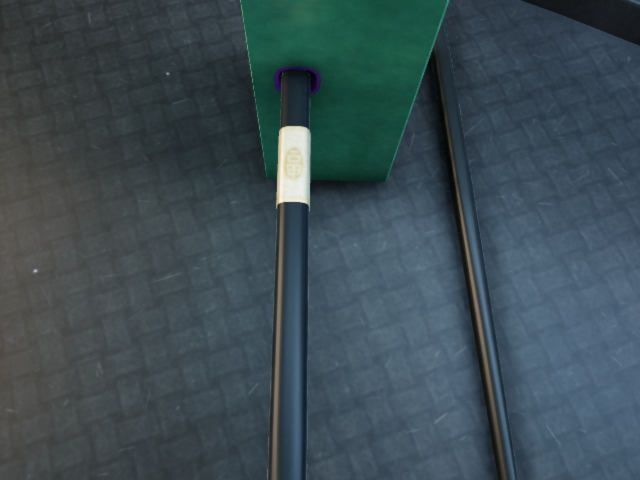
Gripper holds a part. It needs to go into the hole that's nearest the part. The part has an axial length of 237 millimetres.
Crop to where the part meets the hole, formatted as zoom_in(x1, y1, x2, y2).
zoom_in(220, 30, 370, 180)
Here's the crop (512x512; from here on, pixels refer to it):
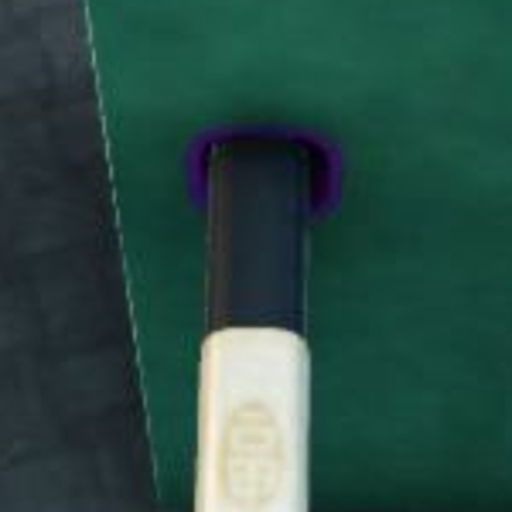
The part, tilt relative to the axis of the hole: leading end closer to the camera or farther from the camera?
farther
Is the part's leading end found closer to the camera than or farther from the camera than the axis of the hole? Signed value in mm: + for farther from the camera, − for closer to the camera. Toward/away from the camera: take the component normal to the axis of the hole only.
-3.3
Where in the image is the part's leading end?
[259, 158]
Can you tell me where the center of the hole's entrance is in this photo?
[264, 176]
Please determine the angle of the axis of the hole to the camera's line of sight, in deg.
54.7 degrees
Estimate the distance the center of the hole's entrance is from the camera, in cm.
14.5 cm
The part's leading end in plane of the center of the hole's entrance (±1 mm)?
yes
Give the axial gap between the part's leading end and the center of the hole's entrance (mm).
0.8 mm
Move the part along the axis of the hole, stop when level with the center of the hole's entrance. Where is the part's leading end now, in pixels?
[260, 149]
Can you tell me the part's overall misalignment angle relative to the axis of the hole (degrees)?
3.3 degrees
